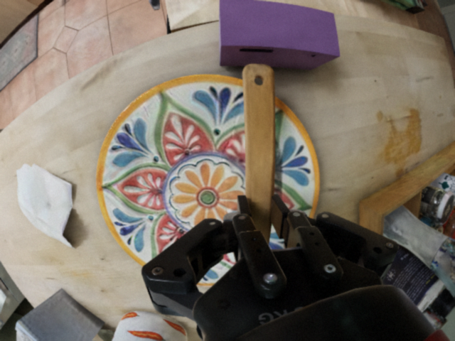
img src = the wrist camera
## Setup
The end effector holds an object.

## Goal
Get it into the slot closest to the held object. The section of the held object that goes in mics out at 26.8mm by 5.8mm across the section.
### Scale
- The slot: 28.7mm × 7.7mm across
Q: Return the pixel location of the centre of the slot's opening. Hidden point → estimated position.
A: (256, 50)
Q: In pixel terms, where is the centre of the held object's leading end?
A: (257, 65)
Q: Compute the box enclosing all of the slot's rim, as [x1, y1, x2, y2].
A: [239, 48, 274, 52]
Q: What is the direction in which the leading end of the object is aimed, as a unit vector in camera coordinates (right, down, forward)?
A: [0.00, -0.99, -0.10]
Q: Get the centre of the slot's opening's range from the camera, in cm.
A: 18.0 cm
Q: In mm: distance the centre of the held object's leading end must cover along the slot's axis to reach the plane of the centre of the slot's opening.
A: 13.0 mm
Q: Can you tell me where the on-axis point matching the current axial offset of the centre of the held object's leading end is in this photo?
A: (257, 64)
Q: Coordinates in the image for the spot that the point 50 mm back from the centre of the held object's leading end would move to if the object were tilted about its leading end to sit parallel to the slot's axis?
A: (259, 122)
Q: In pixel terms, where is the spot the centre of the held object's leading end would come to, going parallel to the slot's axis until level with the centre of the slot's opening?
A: (257, 51)
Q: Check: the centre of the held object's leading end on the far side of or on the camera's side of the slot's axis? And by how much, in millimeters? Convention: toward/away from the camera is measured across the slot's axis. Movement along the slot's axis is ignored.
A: Unclear from this view: probably between 5.0 mm to the camera's side and 6.0 mm to the far side. A closer look or another angle would help.
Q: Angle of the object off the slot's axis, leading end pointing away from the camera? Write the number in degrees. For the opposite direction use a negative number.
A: 8
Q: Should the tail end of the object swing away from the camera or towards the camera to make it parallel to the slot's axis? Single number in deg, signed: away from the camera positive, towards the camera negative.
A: 8
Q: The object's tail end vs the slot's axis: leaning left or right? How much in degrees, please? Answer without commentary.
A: left, 1°
